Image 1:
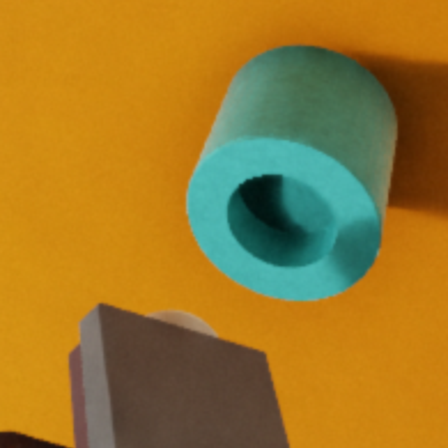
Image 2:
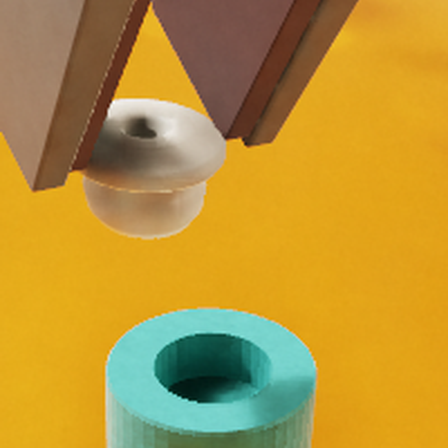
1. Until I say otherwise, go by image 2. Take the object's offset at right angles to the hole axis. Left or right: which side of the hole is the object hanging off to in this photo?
left
